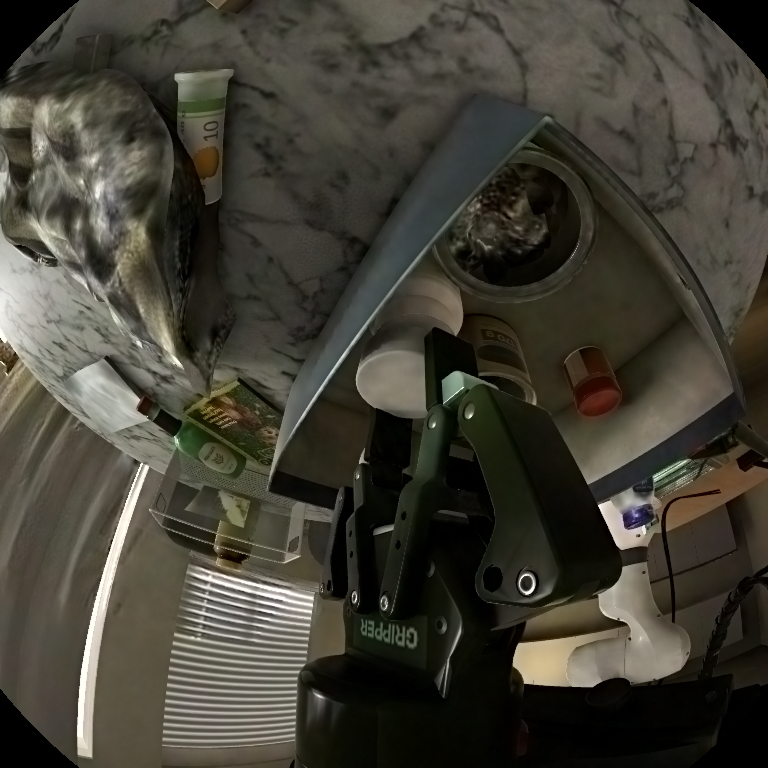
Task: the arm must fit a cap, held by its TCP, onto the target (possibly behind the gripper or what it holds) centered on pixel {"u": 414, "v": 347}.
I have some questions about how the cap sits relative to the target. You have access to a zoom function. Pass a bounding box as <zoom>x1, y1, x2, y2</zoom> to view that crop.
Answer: <zoom>330, 280, 480, 430</zoom>
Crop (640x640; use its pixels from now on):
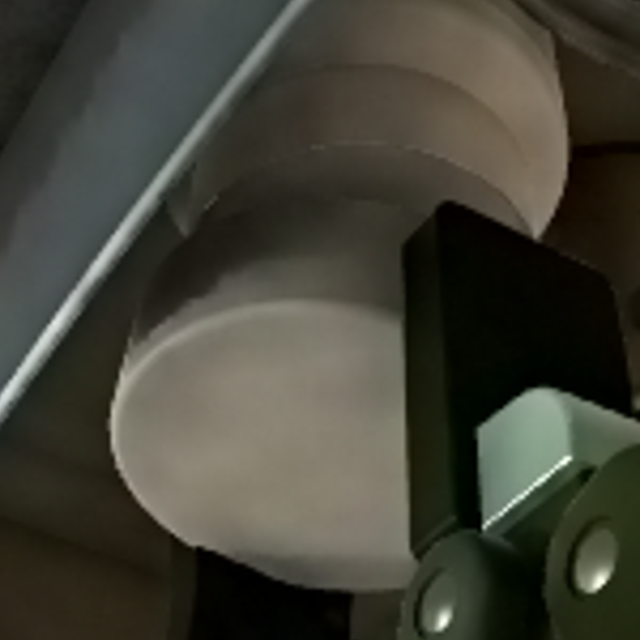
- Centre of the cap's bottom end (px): (344, 358)
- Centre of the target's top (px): (362, 287)
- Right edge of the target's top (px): (544, 290)
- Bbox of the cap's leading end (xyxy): [136, 196, 555, 488]
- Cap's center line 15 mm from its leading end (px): (331, 464)
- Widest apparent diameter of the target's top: 362 px
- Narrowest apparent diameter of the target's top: 260 px
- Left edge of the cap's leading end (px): (135, 344)
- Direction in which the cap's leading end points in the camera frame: [0.14, -0.77, 0.62]
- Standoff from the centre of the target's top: 0.0082 m
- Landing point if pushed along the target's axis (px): (345, 305)
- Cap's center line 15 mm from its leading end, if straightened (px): (342, 464)

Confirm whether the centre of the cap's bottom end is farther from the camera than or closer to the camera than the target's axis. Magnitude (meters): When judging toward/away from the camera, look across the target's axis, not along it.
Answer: Farther, 0.0029 m

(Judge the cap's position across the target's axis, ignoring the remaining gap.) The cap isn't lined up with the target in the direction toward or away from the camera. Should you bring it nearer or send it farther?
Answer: Nearer

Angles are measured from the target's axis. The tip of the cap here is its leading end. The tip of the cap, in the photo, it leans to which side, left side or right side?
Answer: right

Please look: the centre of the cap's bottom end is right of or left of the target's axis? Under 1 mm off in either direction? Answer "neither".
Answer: Left

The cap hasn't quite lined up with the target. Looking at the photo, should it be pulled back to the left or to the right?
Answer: It should be pulled back to the right.
